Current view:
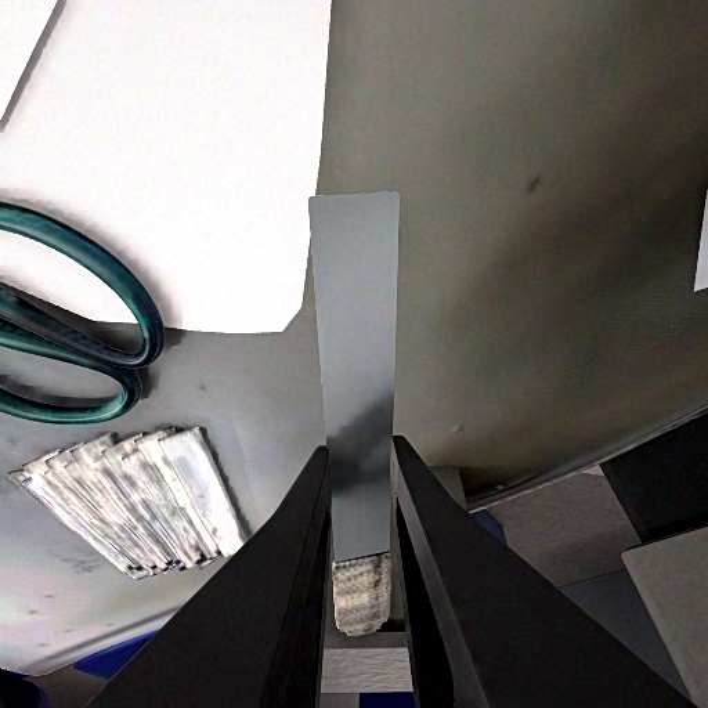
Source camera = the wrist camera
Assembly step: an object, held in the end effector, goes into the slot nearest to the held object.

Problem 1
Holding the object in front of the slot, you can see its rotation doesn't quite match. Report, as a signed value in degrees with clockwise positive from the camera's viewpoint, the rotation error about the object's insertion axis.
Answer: -12 degrees
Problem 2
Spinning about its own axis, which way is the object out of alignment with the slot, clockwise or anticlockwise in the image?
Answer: It's out anticlockwise.
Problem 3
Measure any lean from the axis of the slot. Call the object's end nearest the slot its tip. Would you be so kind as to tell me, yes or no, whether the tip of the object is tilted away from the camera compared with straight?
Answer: No
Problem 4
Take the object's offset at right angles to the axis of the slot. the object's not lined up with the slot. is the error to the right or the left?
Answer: to the left
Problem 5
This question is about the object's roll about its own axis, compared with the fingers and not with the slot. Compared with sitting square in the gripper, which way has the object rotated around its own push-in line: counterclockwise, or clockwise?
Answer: It has rotated counterclockwise, by 12 degrees.
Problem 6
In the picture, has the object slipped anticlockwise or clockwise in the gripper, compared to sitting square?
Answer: anticlockwise
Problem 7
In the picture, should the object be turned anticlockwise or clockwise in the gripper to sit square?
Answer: clockwise
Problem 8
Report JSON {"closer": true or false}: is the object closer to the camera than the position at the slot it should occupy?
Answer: {"closer": true}
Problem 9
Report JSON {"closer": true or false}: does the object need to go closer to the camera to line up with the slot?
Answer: {"closer": false}
